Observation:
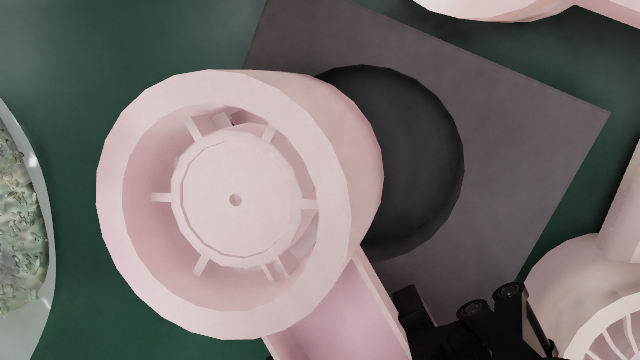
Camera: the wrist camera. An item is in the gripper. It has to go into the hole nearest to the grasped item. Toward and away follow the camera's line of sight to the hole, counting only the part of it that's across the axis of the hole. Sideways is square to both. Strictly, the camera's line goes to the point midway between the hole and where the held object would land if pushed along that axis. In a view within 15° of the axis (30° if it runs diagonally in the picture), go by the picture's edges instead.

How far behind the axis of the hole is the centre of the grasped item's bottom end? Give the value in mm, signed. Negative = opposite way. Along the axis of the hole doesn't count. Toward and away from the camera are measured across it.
8.7
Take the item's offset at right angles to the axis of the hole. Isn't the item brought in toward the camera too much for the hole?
No
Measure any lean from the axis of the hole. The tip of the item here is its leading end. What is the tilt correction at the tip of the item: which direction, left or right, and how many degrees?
Left, 9°
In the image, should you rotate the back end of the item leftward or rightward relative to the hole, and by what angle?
Rightward, 9°
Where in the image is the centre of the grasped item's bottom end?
[284, 173]
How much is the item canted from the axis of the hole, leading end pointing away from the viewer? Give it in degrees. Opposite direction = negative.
1
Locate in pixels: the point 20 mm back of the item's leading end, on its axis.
[261, 186]
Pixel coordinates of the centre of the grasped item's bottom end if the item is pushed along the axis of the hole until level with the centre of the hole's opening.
[289, 166]
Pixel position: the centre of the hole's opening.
[360, 168]
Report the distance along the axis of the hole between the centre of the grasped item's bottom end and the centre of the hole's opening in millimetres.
Unclear when looking along the axis: probably 0 to 11 mm. A look from the side would help.
